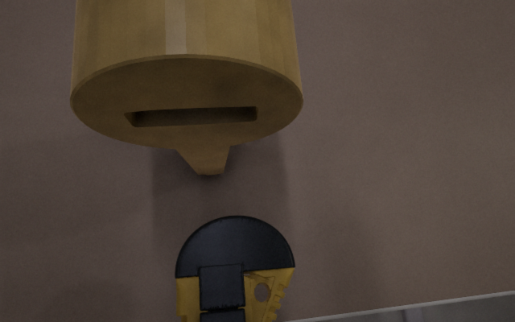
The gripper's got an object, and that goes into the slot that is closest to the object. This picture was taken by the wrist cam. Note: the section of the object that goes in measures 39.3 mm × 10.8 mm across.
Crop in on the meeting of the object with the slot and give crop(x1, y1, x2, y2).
crop(40, 2, 360, 322)
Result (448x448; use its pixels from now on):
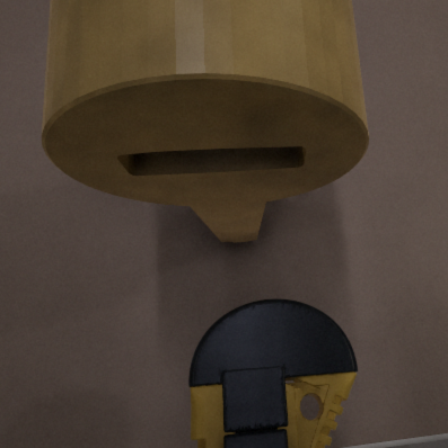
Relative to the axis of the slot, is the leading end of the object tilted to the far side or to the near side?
Far side
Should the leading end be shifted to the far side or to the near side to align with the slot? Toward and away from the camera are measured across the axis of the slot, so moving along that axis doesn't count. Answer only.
Near side
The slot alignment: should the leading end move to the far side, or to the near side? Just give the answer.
Near side
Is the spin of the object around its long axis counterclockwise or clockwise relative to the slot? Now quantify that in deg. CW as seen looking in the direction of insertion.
1° clockwise
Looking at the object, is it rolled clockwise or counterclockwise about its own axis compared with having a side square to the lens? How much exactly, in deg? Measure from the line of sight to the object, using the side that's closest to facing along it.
1° clockwise
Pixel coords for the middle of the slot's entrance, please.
(215, 161)
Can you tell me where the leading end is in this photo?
(269, 302)
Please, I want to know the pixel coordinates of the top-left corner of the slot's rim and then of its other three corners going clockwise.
(113, 153), (307, 144), (303, 167), (131, 176)
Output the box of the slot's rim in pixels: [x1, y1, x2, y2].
[113, 144, 307, 176]
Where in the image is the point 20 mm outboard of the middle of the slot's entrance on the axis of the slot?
(218, 243)
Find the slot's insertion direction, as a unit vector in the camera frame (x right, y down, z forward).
[-0.08, -0.96, 0.26]
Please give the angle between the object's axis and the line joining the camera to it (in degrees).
77
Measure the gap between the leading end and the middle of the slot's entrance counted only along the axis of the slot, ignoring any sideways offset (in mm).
32.4
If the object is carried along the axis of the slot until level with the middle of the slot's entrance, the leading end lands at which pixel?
(262, 181)
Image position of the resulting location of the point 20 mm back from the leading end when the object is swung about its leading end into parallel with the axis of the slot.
(274, 385)
